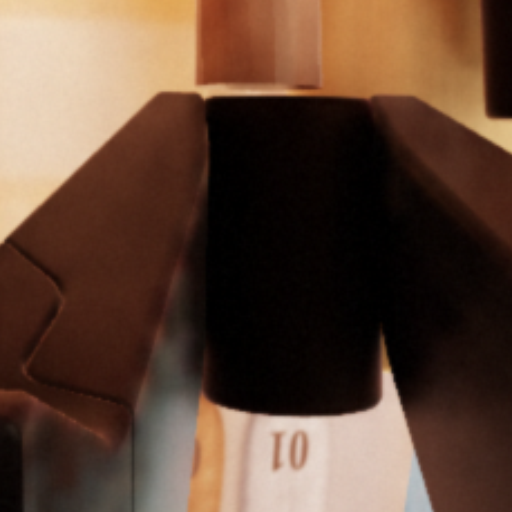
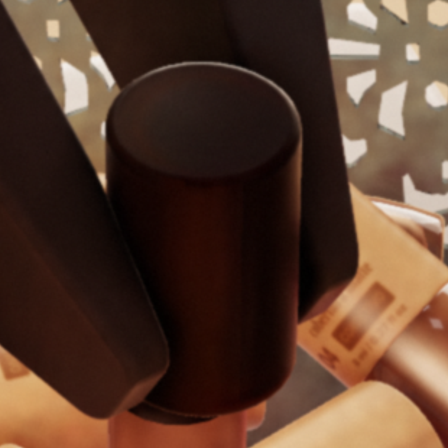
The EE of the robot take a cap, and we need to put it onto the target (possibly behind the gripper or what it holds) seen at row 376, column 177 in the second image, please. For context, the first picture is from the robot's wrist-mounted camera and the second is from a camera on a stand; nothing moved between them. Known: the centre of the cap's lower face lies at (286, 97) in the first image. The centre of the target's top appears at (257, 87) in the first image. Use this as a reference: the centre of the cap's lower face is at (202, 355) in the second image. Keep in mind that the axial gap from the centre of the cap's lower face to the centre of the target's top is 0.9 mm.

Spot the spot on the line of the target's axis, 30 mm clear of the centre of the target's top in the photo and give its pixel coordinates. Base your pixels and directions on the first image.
(262, 473)
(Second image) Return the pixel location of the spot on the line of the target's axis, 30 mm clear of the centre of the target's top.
(181, 76)
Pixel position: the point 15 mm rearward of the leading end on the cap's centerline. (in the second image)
(206, 210)
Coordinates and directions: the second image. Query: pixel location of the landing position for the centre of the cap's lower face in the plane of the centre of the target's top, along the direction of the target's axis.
(202, 363)
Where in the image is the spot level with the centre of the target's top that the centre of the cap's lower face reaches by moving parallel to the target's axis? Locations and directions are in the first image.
(286, 87)
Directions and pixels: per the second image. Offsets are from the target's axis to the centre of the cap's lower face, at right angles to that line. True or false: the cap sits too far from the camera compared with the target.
True
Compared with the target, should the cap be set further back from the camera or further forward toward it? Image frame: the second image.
Further forward
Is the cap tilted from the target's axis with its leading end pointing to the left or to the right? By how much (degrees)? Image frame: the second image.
0°
